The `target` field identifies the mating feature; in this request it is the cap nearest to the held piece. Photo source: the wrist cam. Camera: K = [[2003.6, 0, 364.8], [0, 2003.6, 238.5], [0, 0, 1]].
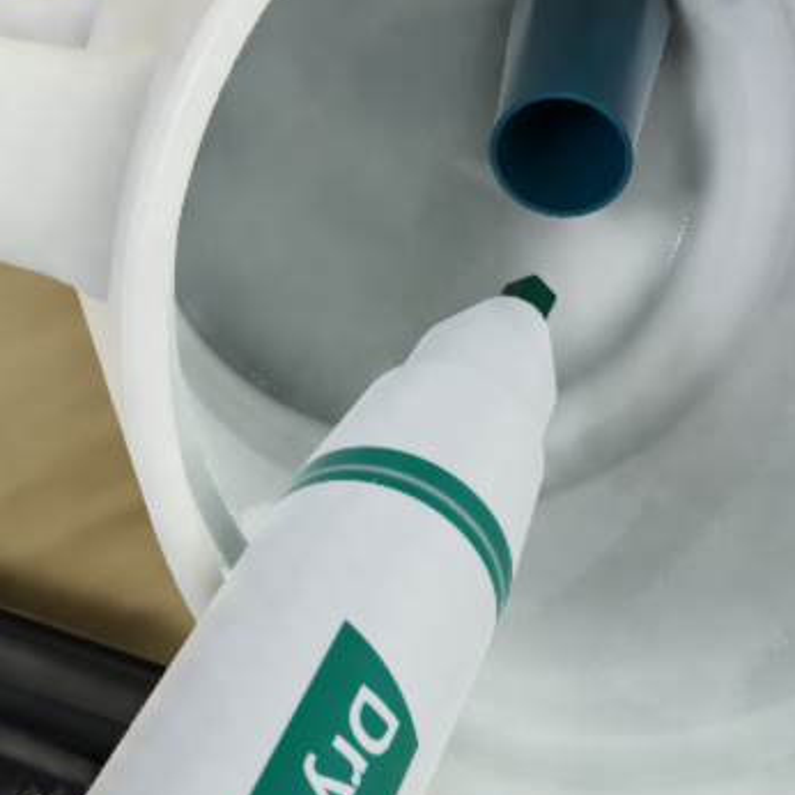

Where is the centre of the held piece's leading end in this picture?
(528, 288)

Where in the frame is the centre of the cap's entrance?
(560, 156)

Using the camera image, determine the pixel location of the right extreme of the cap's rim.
(625, 169)

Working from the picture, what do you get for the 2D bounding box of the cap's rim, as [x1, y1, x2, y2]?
[496, 98, 625, 211]

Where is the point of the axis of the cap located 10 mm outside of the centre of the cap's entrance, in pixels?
(549, 207)

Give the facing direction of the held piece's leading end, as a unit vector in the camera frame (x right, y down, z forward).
[0.34, -0.48, 0.81]

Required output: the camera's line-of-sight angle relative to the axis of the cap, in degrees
30 deg

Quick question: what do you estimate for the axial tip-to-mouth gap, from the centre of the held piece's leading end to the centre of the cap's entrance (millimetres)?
29.0 mm

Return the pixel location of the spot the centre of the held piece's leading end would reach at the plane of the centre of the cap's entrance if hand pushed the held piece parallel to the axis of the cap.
(563, 129)

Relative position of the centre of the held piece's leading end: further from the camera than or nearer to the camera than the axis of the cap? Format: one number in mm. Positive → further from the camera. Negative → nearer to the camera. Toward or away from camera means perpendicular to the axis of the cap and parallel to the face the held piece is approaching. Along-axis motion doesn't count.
-3.1

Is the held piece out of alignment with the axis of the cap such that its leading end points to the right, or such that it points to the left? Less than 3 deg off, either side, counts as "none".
Right

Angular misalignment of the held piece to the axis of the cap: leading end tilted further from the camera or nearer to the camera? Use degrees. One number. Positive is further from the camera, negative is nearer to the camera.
0
